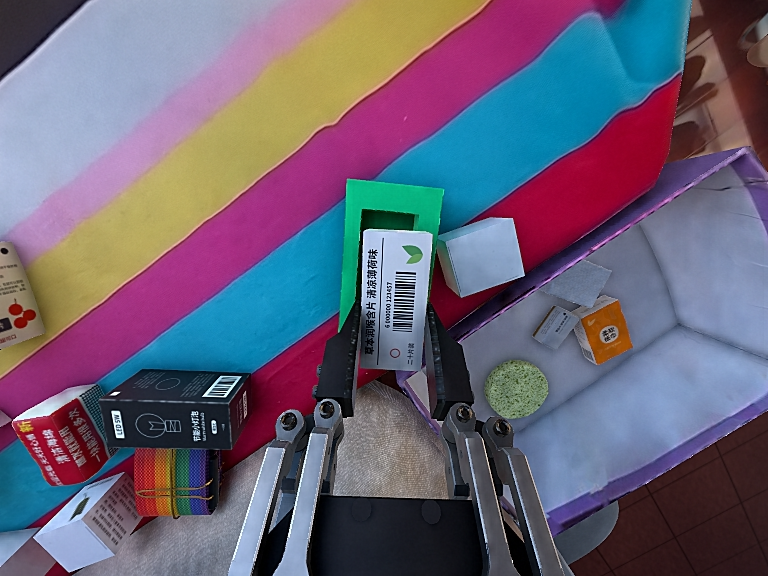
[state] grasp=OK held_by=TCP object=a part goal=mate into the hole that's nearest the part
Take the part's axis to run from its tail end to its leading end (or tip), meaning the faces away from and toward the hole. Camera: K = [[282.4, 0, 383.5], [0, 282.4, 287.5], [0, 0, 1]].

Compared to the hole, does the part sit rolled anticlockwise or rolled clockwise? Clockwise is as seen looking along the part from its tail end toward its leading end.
anticlockwise
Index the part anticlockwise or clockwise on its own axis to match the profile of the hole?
clockwise
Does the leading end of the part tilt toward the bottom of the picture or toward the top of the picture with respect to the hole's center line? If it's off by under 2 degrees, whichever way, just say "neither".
neither
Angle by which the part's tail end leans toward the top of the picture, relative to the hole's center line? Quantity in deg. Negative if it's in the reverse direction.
+1
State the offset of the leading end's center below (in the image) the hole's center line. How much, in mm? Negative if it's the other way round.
+10
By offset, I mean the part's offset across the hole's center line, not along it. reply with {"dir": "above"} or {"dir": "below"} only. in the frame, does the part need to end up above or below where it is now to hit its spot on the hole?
{"dir": "above"}
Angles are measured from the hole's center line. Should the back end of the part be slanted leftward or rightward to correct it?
It should be slanted rightward.
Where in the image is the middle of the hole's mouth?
[384, 273]
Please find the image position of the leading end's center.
[393, 292]
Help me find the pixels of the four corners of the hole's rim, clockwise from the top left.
[361, 208], [419, 213], [405, 330], [352, 327]
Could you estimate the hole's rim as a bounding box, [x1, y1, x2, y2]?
[352, 208, 419, 330]
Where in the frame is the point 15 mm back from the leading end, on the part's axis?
[393, 299]
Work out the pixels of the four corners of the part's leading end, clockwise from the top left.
[367, 228], [426, 231], [417, 350], [364, 347]
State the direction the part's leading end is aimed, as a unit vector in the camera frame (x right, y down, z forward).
[0.03, -0.24, 0.97]
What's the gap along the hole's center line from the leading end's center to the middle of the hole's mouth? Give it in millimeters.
Hard to tell when looking along the axis: roughly 0 to 15 mm. A side view would settle it.
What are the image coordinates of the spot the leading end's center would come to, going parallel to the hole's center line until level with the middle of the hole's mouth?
[392, 288]
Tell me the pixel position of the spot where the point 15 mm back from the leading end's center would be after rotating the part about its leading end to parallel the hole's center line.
[396, 299]
